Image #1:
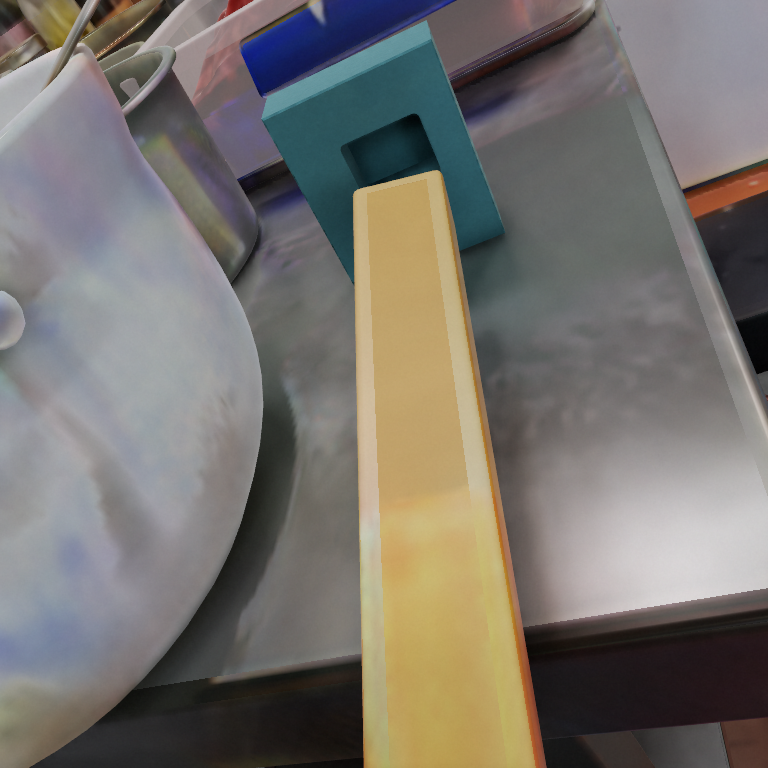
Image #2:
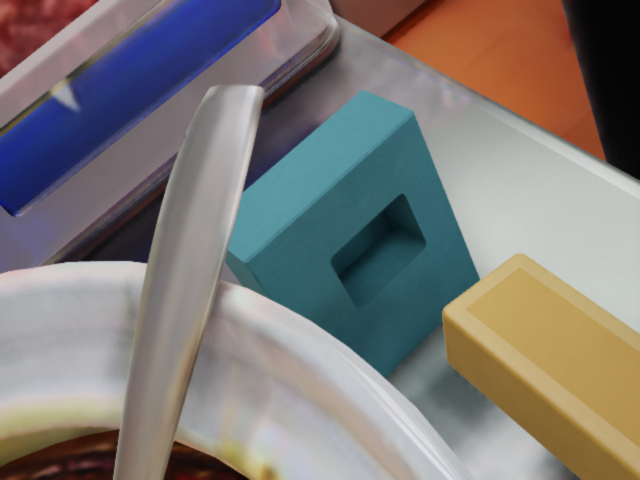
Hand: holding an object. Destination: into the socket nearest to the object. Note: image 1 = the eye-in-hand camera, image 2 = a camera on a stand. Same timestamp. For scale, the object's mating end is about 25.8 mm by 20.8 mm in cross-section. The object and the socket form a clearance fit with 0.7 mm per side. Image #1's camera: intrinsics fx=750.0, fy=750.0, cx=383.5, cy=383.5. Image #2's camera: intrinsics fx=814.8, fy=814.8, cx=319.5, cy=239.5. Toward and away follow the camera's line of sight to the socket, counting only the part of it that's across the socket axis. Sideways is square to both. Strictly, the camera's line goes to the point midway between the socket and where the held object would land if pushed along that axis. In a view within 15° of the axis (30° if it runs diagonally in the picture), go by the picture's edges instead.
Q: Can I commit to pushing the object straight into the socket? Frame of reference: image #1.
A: Not yet. Swing the object's rear end 9 degrees to the near side, pivoting on its leading end. Roll it 9 degrees counterclockwise, as seen from its rear end. Shift the object 0.26 cm left. Then push it straight in.
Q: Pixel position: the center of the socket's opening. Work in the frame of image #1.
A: (391, 160)
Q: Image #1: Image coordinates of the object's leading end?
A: (404, 207)
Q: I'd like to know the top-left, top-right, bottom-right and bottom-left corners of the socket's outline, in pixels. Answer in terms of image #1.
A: (338, 146), (417, 111), (442, 172), (367, 204)
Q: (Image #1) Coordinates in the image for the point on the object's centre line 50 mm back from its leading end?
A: (416, 328)
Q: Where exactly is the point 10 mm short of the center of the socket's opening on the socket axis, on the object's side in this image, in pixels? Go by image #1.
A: (392, 173)
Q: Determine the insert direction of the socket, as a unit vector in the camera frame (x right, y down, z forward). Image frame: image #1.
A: [-0.03, -0.64, 0.77]
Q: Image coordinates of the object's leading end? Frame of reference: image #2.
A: (479, 305)
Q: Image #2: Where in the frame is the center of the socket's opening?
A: (380, 252)
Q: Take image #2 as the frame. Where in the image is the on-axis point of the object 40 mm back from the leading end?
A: (619, 414)
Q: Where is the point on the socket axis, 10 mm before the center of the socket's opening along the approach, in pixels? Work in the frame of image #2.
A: (405, 268)
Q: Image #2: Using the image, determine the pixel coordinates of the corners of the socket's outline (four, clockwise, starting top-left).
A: (328, 260), (403, 191), (427, 245), (358, 311)
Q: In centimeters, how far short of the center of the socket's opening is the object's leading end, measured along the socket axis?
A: 3.37 cm
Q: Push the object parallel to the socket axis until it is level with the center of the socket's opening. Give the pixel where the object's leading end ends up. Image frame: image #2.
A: (388, 248)
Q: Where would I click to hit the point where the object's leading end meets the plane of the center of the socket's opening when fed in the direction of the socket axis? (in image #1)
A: (399, 159)
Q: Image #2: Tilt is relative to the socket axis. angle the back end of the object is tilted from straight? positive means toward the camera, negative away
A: -7°
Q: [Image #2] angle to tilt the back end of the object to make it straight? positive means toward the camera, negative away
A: +7°
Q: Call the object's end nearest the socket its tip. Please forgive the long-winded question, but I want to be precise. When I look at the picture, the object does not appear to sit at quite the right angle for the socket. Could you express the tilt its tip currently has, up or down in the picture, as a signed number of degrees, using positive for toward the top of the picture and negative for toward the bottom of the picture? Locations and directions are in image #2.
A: +6°
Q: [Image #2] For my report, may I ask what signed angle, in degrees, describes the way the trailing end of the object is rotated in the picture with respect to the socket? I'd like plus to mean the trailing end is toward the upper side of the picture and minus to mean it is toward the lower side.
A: -6°
